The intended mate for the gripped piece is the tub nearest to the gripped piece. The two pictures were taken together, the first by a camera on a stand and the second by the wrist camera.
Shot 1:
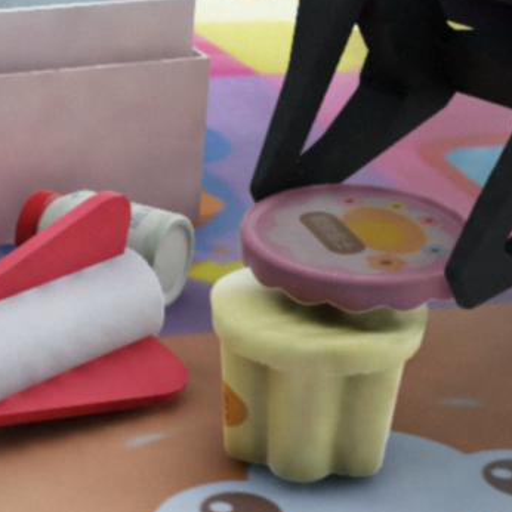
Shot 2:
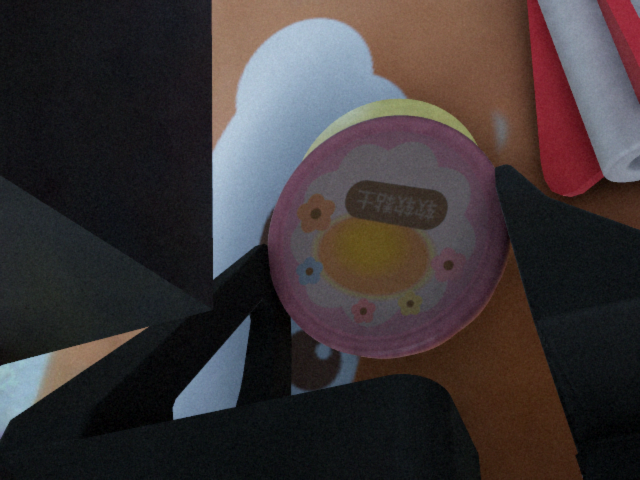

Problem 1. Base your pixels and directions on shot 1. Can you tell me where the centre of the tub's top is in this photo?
(319, 302)
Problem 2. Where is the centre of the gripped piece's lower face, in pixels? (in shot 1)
(358, 262)
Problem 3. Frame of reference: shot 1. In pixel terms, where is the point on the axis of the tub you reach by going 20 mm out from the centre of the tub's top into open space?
(326, 224)
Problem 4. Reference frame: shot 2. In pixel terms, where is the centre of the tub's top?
(383, 192)
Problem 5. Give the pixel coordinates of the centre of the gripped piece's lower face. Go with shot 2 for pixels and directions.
(389, 239)
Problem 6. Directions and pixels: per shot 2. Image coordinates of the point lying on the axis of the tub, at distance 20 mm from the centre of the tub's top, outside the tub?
(356, 165)
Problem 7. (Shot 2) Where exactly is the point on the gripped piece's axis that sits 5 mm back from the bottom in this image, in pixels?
(382, 233)
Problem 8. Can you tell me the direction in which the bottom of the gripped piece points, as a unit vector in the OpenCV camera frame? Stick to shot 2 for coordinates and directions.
[0.41, 0.30, 0.86]
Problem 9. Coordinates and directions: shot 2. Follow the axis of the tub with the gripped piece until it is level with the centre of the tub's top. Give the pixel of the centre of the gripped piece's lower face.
(397, 246)
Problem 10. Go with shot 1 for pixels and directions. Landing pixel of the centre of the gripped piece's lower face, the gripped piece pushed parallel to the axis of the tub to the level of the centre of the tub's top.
(356, 286)
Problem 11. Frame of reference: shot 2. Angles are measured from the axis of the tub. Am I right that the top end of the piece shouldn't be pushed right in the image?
No
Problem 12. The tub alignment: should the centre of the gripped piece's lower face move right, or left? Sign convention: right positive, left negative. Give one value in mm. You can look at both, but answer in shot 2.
-3.2
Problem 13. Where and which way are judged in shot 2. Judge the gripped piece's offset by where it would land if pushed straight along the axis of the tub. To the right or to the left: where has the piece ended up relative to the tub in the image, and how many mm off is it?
To the right, 3.2 mm
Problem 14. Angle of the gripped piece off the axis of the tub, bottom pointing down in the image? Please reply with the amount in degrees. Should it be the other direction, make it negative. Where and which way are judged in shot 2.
3
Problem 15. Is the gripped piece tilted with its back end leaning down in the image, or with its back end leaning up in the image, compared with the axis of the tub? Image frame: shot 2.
up
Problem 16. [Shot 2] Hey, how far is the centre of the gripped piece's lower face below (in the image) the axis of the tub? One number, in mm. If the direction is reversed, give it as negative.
14.5
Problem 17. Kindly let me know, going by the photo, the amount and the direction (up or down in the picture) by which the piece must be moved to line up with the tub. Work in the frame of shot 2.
Up, 14.5 mm
